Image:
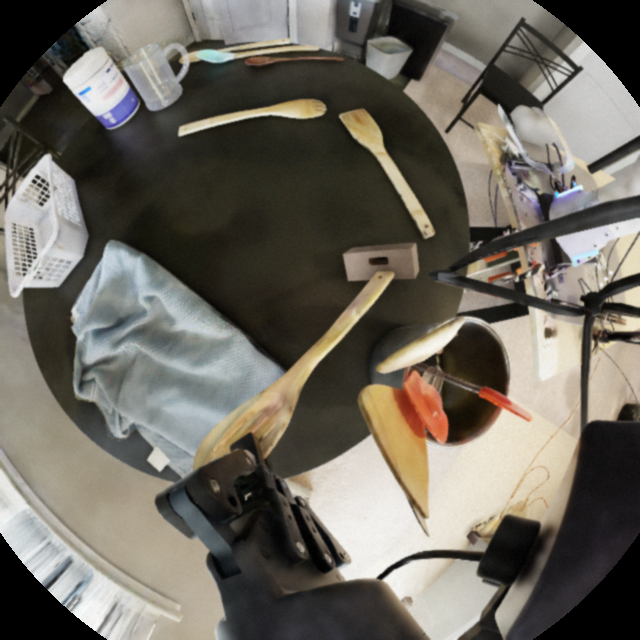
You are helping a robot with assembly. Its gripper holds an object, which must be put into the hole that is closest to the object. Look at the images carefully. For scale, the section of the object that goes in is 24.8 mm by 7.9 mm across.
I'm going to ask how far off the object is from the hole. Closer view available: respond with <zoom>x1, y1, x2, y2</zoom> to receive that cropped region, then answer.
<zoom>340, 230, 440, 330</zoom>
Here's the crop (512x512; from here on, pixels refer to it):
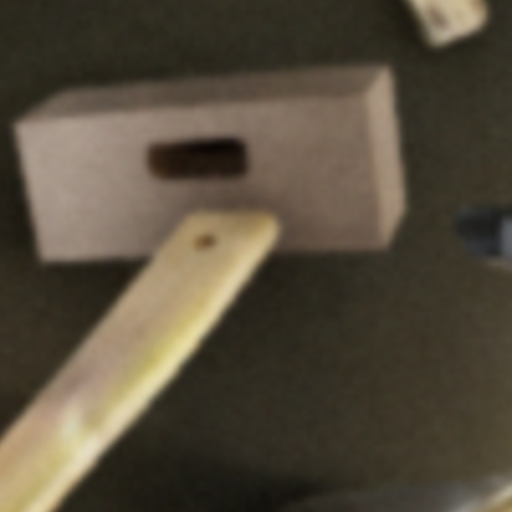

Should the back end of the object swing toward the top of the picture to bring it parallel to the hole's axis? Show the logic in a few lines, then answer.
Leading end at (237, 222)
50 mm back along its center line: (147, 325)
If it were straight, that would be at (178, 290)
The difference has a component of 43.7 px toward the bottom of the picture
At about 4.16 px/mm, that's 43.7 / 4.16 = 10.5 mm
Its back end leans asin(10.5 / 50) = 12° that way, so its leading end points toward the top of the picture
Answer: yes

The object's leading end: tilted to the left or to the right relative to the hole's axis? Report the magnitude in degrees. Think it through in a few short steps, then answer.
Leading end at (237, 222)
50 mm back along its center line: (147, 325)
If it were straight, that would be at (178, 290)
The difference has a component of 29.2 px to the left
At about 4.39 px/mm, that's 29.2 / 4.39 = 6.7 mm
Its back end leans asin(6.7 / 50) = 8° that way, so its leading end points to the right
Answer: 8 deg right

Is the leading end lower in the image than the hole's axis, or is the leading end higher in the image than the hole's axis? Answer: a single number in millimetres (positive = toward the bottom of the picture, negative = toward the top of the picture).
12.9
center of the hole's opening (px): (196, 159)
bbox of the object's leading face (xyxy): [196, 209, 279, 234]
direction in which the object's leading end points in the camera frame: [0.57, -0.58, 0.58]
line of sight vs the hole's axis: 23 deg
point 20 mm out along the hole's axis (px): (173, 181)

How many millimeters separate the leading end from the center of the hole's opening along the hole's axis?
Unclear at this size: roughly 0 to 34 mm. A closer look would help.
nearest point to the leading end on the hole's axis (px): (192, 164)
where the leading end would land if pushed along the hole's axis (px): (241, 217)
